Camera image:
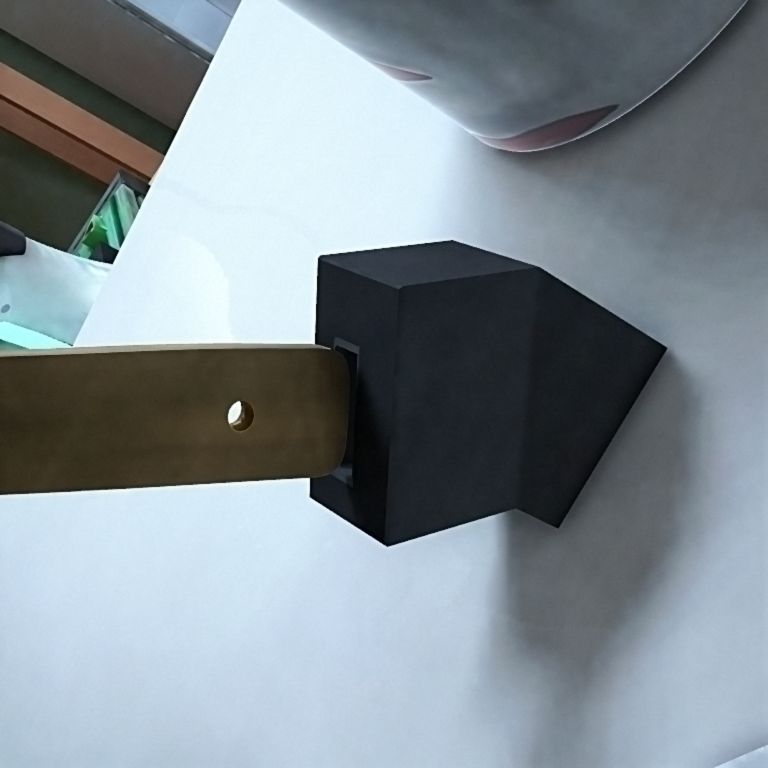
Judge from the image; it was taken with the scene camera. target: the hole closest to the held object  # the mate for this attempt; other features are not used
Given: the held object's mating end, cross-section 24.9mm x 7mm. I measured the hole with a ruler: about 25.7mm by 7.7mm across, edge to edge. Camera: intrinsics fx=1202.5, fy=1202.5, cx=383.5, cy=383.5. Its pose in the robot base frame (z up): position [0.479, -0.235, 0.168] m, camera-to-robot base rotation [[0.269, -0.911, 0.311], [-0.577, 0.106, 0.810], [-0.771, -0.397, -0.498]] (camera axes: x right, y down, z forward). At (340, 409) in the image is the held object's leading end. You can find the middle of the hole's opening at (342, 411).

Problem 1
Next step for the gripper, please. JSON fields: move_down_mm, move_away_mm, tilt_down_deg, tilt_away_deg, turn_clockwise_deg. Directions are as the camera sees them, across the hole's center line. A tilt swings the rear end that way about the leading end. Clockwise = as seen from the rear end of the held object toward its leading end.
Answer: {"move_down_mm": 0.5, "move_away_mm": 1.0, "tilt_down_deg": 9, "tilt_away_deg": -7, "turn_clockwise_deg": 7}
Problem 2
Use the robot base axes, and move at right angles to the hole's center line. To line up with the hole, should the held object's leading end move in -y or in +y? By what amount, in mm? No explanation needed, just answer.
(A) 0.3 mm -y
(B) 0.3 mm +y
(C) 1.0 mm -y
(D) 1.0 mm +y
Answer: D
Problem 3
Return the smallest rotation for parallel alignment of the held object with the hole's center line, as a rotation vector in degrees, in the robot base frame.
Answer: [6, -9, 4]
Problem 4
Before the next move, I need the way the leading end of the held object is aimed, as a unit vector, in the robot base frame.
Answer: [0.41, -0.12, -0.91]
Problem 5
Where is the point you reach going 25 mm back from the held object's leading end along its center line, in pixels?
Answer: (218, 413)
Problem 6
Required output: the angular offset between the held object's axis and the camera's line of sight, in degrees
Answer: 64
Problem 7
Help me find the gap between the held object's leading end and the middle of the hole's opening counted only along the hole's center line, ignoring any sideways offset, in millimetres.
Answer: 1.0
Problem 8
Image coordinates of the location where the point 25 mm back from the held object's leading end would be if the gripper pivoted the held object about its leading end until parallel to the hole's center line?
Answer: (228, 432)
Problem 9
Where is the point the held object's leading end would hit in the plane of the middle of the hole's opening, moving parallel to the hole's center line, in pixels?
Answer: (345, 408)
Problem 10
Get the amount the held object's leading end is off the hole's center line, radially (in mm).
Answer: 1.1
